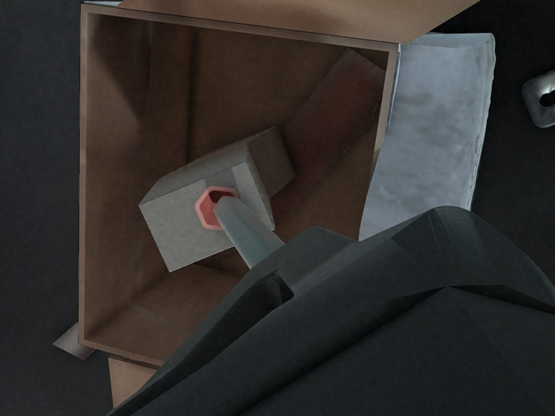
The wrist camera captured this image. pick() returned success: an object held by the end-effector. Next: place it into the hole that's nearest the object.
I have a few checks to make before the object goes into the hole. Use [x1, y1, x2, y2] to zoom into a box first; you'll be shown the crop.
[180, 150, 280, 250]
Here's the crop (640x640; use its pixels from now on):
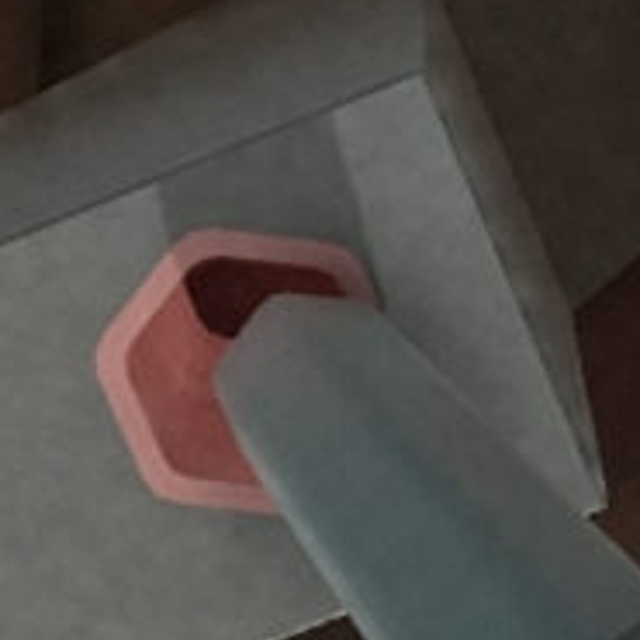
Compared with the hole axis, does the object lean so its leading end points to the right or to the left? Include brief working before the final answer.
Leading end at (309, 383)
30 mm back along its center line: (416, 513)
If it were straight, that would be at (290, 546)
The difference has a component of 126.5 px to the right
At about 26.78 px/mm, that's 126.5 / 26.78 = 4.7 mm
Its tail end leans asin(4.7 / 30) = 9° that way, so its leading end points to the left
Answer: left
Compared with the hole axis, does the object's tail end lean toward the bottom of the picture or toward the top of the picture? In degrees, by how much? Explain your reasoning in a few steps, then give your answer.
Leading end at (309, 383)
30 mm back along its center line: (416, 513)
If it were straight, that would be at (290, 546)
The difference has a component of 29.1 px toward the top of the picture
At about 25.99 px/mm, that's 29.1 / 25.99 = 1.1 mm
Its tail end leans asin(1.1 / 30) = 2° that way, so its leading end points toward the bottom of the picture
Answer: up, 2 deg
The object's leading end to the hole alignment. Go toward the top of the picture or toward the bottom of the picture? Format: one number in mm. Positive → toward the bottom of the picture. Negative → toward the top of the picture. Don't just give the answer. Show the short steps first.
Leading end at (309, 383), hole at (252, 373)
Gap along the axis ≈ 1.3 mm
Pushed straight in, it lands at (310, 377)
Its miss has a component of 4.8 px toward the bottom of the picture
Scale that way ≈ 21.99 px/mm
Offset = 4.8 / 21.99 = 0.2 mm
Answer: -0.2
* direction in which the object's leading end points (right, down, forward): [-0.20, -0.16, 0.97]
